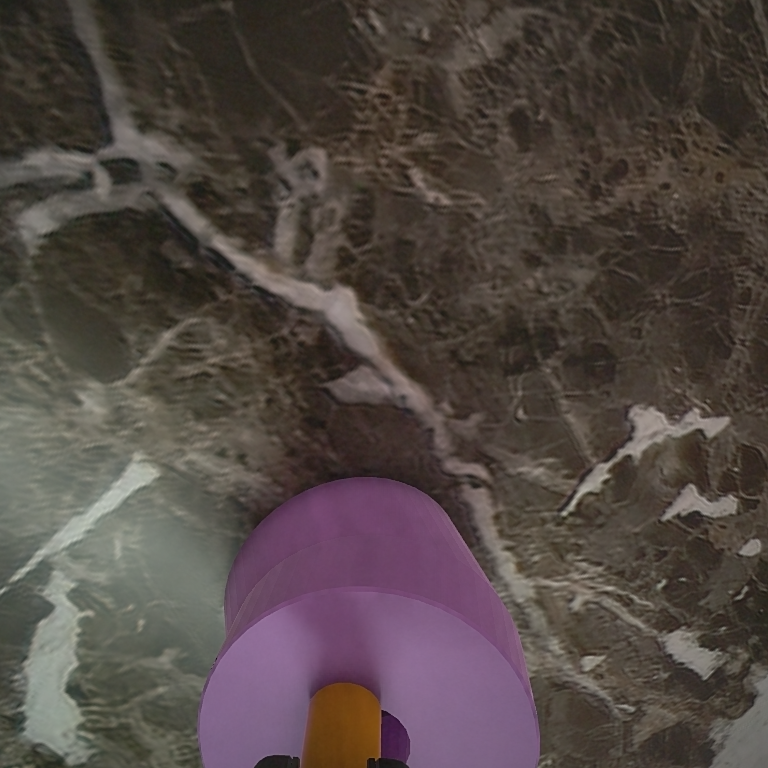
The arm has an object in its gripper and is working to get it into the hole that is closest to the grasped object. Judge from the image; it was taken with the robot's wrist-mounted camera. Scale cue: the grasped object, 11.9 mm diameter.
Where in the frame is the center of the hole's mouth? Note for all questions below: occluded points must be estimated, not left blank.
(366, 745)
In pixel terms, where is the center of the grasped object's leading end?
(345, 706)
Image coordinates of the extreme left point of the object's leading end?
(308, 703)
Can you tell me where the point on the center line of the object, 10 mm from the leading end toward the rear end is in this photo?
(341, 756)
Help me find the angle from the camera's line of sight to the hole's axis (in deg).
40°
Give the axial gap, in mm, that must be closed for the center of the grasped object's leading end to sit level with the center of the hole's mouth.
1 mm
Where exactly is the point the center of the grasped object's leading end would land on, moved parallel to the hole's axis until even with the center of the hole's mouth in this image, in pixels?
(345, 704)
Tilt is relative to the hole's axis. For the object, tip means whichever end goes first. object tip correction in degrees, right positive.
3
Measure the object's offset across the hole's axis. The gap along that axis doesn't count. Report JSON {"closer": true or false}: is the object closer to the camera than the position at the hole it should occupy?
{"closer": true}
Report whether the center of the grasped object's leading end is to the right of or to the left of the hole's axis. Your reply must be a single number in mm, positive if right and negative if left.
-4
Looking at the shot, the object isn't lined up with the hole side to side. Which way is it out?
Left
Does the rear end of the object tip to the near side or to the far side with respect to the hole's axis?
Far side
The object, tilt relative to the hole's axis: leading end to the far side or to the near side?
Near side
